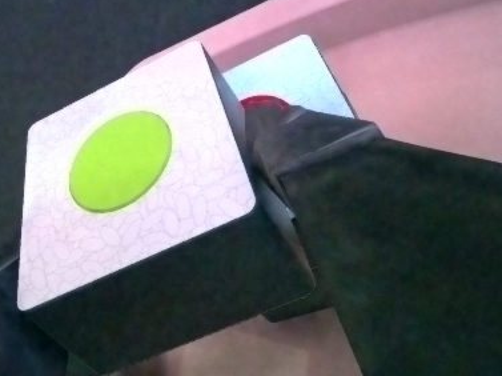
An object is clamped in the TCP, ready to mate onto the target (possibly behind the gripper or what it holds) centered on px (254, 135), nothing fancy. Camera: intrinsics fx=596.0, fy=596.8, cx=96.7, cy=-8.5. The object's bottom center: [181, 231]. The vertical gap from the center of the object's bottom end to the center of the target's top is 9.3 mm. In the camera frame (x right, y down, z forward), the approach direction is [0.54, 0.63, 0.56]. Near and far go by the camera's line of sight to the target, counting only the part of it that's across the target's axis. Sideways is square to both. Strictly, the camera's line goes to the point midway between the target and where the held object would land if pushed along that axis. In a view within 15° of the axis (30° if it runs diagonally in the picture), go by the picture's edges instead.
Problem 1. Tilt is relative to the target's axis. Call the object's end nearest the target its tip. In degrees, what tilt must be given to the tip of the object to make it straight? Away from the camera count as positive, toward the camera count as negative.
+7°
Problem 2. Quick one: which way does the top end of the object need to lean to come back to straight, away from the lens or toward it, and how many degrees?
Toward the lens, 7°
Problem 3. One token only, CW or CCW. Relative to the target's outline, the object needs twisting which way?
CW
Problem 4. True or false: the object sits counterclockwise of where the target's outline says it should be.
True.
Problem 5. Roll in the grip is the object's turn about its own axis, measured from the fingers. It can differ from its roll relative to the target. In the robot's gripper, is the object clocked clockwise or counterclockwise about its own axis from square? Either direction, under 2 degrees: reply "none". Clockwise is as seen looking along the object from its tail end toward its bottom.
none
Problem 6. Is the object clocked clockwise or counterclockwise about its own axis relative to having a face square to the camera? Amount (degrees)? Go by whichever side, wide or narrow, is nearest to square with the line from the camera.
24 degrees clockwise
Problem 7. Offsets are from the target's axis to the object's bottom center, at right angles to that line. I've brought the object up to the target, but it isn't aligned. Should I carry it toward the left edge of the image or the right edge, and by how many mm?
The right edge, 21.9 mm
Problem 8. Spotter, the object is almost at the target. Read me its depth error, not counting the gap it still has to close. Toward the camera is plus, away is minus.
+10.2 mm
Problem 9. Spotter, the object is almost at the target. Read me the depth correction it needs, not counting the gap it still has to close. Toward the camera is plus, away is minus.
-10.2 mm
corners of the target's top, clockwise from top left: [156, 103], [307, 28], [391, 179], [191, 259]
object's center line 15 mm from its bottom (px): [138, 181]
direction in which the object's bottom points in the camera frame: [0.53, 0.72, 0.45]
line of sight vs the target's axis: 36 degrees
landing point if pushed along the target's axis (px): [205, 252]
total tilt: 8 degrees
